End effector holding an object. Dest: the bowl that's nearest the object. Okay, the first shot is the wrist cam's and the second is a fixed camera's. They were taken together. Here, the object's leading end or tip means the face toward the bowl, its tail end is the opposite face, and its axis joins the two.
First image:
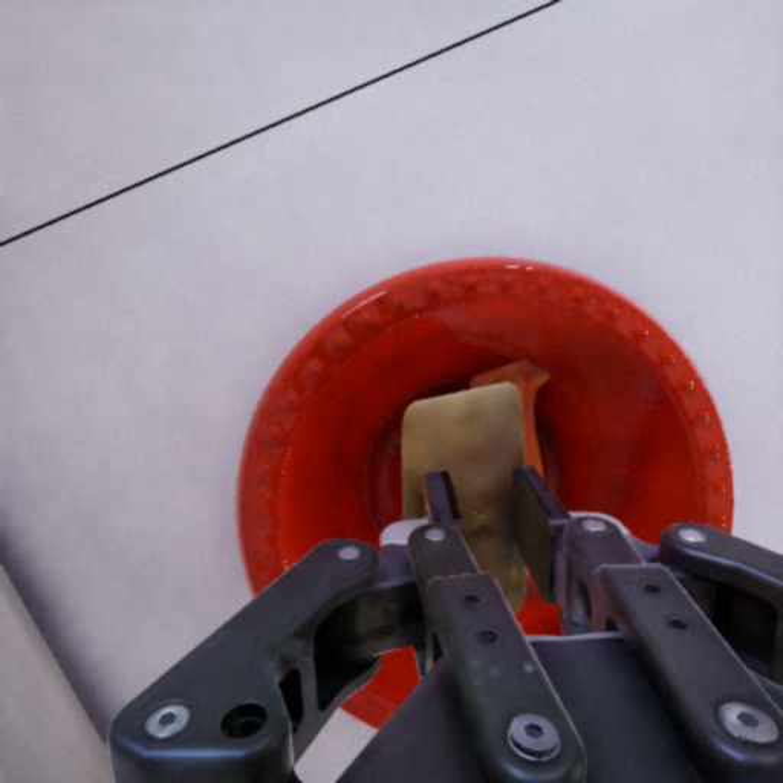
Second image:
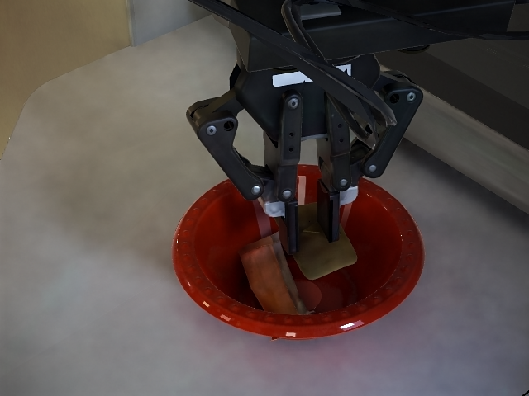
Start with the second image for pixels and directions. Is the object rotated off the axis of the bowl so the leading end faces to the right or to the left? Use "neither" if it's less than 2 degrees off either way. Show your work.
Leading end at (315, 240)
10 mm back along its center line: (315, 227)
If it were straight, that would be at (315, 227)
The difference has a component of 0.3 px to the left
At about 1.69 px/mm, that's 0.3 / 1.69 = 0.2 mm
Its tail end leans asin(0.2 / 10) = 1° that way, so its leading end points to the right
Answer: neither
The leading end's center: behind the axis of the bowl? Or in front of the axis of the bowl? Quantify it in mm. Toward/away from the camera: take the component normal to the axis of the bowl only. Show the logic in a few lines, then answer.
The second image: leading end at (315, 240), bowl at (298, 240)
The first image: leading end at (463, 500), bowl at (495, 512)
Let g be the gap along the axis, d the offset away from the second image's camera, and s the offset to the right in the second image
s ≈ 10.3 mm
In the second image it looks 0.1 mm out along the axis: 0.74 g + 0.67 d - 0.01 s = 0.1
In the first image it looks -4.5 mm across the axis (right is positive): -0.86 d - 0.51 s = -4.5
Solving: g = 1.1 mm, d = -0.9 mm
Answer: In front, 0.9 mm
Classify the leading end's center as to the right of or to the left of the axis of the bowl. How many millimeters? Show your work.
Leading end at (315, 240), bowl at (298, 240)
Gap along the axis ≈ 1.0 mm
Pushed straight in, it lands at (315, 241)
Its miss has a component of 17.3 px to the right
Scale that way ≈ 1.68 px/mm
Offset = 17.3 / 1.68 = 10.3 mm
Answer: Right, 10.3 mm
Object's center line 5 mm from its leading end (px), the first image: (467, 505)
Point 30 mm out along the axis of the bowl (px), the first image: (525, 546)
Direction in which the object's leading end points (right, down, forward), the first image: [-0.08, -0.09, 0.99]
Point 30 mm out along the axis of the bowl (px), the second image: (298, 202)
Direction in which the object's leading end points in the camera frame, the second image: [0.03, 0.78, 0.63]
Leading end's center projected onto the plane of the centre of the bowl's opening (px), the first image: (462, 500)
